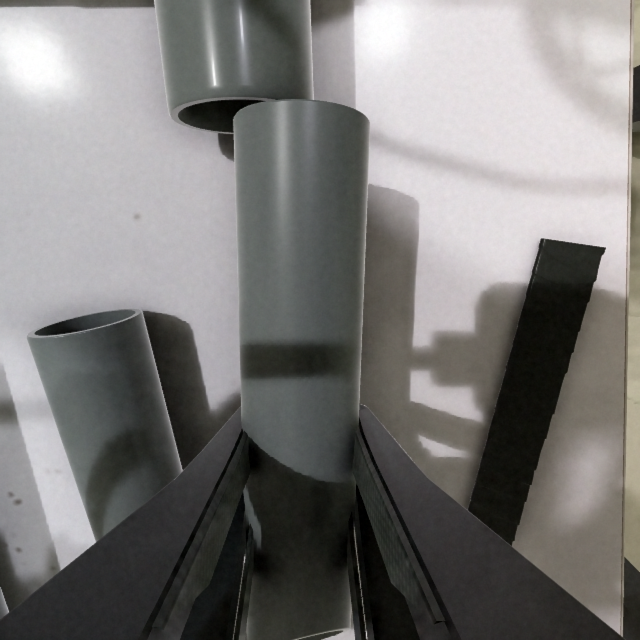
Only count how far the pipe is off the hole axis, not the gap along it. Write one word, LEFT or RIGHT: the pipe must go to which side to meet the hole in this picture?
LEFT

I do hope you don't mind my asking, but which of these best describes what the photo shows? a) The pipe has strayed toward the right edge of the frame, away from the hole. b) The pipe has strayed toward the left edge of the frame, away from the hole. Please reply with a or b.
a

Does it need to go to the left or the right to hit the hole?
left

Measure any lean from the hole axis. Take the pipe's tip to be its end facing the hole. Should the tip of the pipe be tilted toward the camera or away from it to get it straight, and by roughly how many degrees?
Toward the camera, 3°

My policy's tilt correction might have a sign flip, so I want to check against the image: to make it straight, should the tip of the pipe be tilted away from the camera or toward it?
The tip should be tilted toward the camera.

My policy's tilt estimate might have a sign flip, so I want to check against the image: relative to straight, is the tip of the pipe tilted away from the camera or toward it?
The tip is tilted away from the camera.

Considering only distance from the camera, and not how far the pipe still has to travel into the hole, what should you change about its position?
Move it farther from the camera

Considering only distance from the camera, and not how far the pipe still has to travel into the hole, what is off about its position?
It is too close to the camera

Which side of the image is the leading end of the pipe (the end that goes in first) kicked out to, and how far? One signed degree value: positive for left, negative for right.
-3°
